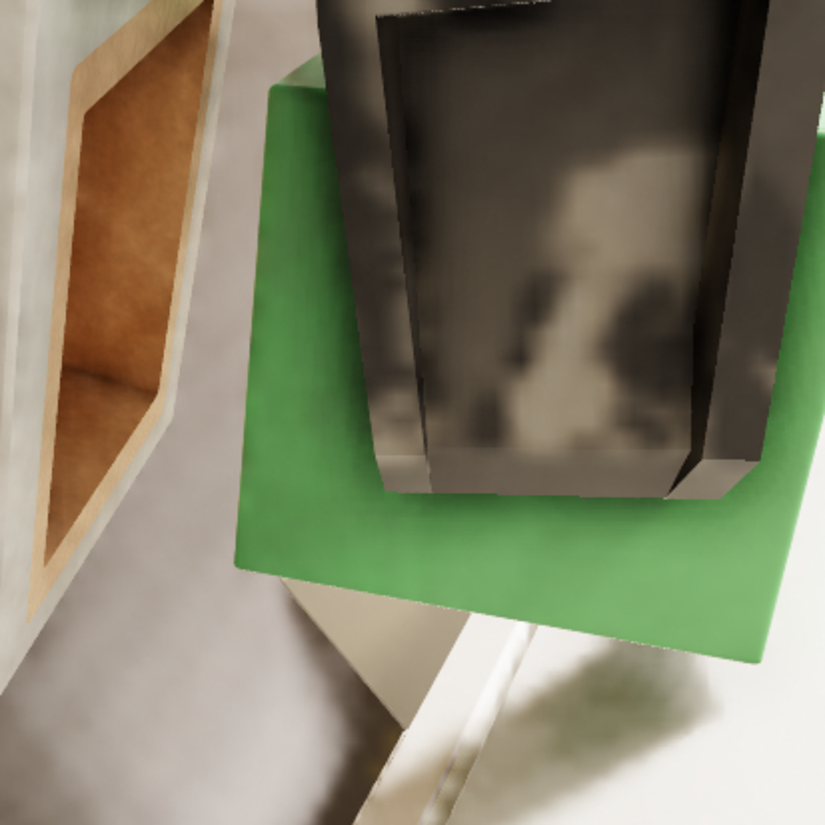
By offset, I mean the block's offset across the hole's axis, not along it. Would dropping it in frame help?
Yes

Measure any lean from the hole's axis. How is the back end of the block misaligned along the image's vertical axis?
Tilted up

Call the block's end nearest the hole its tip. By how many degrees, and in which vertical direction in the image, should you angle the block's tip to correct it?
8° up

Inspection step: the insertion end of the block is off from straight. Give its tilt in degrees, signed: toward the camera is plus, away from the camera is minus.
-2°

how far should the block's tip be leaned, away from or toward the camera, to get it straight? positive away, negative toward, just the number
-2°

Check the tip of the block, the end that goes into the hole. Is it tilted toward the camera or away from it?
Away from it
